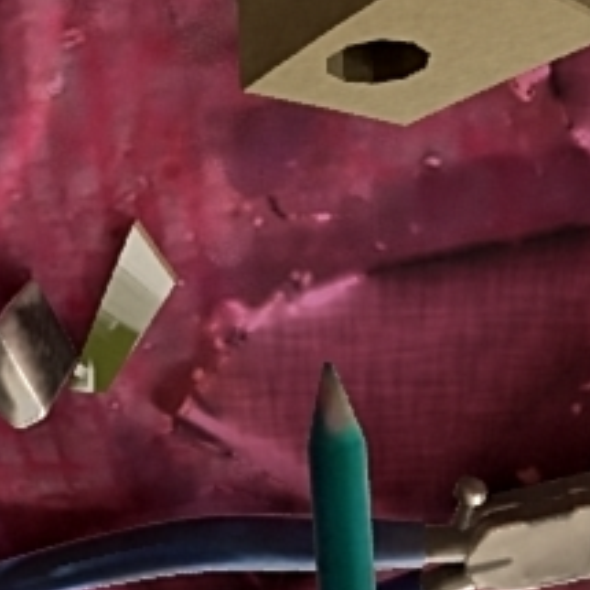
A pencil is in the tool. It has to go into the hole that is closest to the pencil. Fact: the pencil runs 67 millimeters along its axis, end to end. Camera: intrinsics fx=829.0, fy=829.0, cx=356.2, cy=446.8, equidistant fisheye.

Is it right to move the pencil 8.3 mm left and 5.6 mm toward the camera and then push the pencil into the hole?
No. That move goes the wrong way. Swing the pencil's tail end 3 deg toward the camera, pivoting on its leading end. Shift the pencil 8.3 mm right and 5.6 mm toward the camera. Then slide it straight in.

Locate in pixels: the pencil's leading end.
(328, 362)

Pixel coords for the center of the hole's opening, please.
(377, 62)

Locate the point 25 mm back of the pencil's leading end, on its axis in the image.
(342, 575)

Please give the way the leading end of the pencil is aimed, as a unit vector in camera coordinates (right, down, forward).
[-0.07, -1.00, -0.07]

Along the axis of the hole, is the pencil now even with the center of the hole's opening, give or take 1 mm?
No

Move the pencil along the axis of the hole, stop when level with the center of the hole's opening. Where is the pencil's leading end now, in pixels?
(309, 87)
